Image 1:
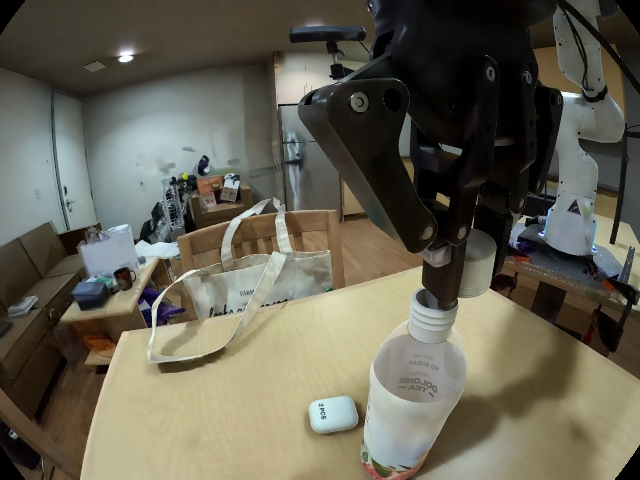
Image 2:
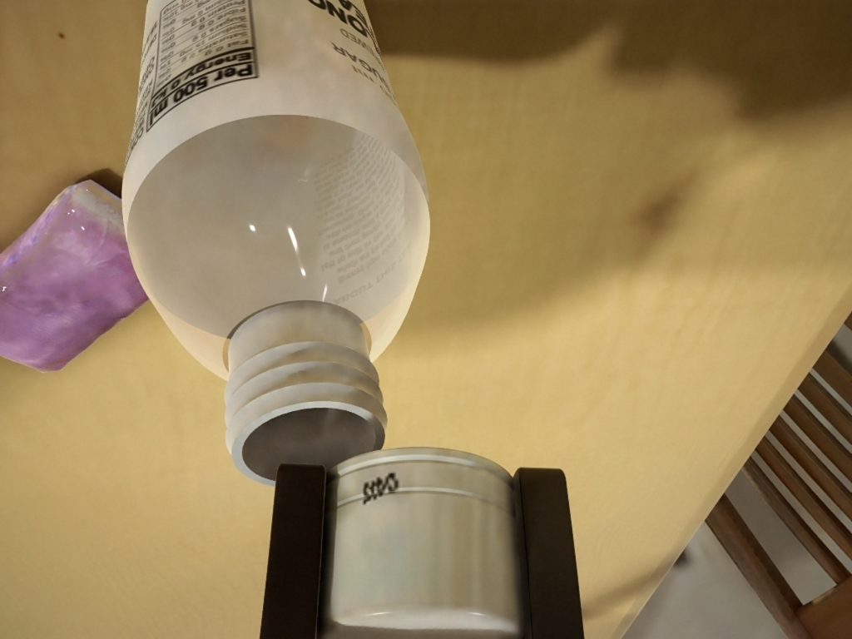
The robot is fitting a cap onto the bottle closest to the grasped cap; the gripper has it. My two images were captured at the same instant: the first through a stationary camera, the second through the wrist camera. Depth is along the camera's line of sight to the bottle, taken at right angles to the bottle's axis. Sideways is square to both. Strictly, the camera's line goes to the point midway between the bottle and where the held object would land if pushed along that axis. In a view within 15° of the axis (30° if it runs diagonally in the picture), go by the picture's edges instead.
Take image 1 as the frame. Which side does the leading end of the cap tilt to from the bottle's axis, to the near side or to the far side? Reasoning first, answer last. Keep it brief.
If it were straight, the cap would be seen about 63° from end-on
It's seen about 51° from end-on
Its rear end leans 63 - 51 = 12° to the near side, so its leading end points to the far side
So: far side
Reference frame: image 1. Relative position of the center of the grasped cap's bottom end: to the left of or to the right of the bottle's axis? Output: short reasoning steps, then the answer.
Leading end at [462, 278], bottle at [435, 298]
Gap along the axis ≈ 9.0 mm
Pushed straight on, it lands at [460, 292]
Its miss has a component of 23.0 px right
Scale that way ≈ 1.77 px/mm
Offset = 23.0 / 1.77 = 13.0 mm
So: right
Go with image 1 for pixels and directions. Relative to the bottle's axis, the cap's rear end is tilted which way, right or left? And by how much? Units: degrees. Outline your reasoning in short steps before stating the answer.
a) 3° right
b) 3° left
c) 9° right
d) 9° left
Leading end at [462, 278]
20 mm back along its center line: [466, 247]
If it were straight, that would be at [468, 243]
The difference has a component of 1.7 px left
At about 1.88 px/mm, that's 1.7 / 1.88 = 0.9 mm
Its rear end leans asin(0.9 / 20) = 3° that way, so its leading end points right
So: b
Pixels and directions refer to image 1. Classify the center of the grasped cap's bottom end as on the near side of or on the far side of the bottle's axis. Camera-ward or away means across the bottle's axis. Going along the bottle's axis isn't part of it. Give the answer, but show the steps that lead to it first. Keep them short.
Image 1: leading end at [462, 278], bottle at [435, 298]
Image 2: leading end at [417, 490], bottle at [310, 447]
Let g be the gap along the axis, d the offset away from image 1's camera, and s the offset to the right in image 1
s ≈ 13.0 mm
In image 1 it looks 12.8 mm out along the axis: 0.85 g + 0.52 d - 0.03 s = 12.8
In image 2 it looks 9.5 mm out along the axis: 0.84 g - 0.35 d + 0.42 s = 9.5
Solving: g = 9.1 mm, d = 10.4 mm
So: far side
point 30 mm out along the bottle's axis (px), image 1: [443, 245]
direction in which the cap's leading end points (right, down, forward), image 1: [0.20, 0.86, 0.48]
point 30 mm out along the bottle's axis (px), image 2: [332, 632]
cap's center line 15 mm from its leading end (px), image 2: [417, 584]
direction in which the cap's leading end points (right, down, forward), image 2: [-0.01, -0.79, 0.61]
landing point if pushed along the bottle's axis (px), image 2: [406, 444]
